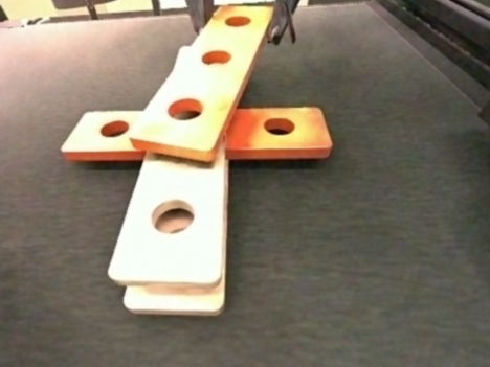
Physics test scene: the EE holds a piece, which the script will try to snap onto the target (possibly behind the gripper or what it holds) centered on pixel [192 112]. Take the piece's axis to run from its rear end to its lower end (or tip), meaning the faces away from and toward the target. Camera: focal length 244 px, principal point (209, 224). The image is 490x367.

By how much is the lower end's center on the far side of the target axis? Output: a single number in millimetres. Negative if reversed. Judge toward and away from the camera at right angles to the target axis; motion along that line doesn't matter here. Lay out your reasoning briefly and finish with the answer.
Lower end at (217, 70), target at (192, 112)
Gap along the axis ≈ 7.8 mm
Pushed straight on, it lands at (218, 88)
Its miss has a component of 21.8 px away from the camera
Scale that way ≈ 1.16 px/mm
Offset = 21.8 / 1.16 = 18.8 mm
Answer: 18.8
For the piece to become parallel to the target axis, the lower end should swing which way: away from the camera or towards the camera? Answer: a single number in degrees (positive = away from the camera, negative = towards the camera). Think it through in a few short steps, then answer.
Lower end at (217, 70)
10 mm back along its center line: (216, 43)
If it were straight, that would be at (217, 42)
The difference has a component of 0.7 px towards the camera
At about 0.94 px/mm, that's 0.7 / 0.94 = 0.7 mm
Its rear end leans asin(0.7 / 10) = 4° that way, so its lower end points away from the camera
Answer: -4
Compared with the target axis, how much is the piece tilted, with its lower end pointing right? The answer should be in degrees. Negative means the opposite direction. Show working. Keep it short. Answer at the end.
Lower end at (217, 70)
10 mm back along its center line: (216, 43)
If it were straight, that would be at (217, 42)
The difference has a component of 0.4 px left
At about 2.5 px/mm, that's 0.4 / 2.5 = 0.2 mm
Its rear end leans asin(0.2 / 10) = 1° that way, so its lower end points right
Answer: 1
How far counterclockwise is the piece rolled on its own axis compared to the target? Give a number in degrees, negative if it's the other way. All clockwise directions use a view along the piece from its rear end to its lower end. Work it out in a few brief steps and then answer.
Across its lower end, its midline runs from (186, 67) to (251, 72)
Matched to the target, that would run from (184, 72) to (252, 68)
So it's rolled about 15° clockwise
Answer: -15
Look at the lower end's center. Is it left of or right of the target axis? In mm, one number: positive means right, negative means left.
12.4
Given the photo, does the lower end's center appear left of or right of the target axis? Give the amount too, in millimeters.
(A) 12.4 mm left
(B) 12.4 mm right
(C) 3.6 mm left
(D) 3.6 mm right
B
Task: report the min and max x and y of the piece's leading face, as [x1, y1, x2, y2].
[129, 17, 274, 163]
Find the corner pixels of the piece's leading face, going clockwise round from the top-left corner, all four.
(220, 17), (274, 18), (213, 163), (129, 149)
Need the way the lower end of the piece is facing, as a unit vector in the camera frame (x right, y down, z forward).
[0.08, 0.52, 0.85]
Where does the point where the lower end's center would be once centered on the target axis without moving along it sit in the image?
(189, 93)
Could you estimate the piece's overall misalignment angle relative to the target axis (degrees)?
4°
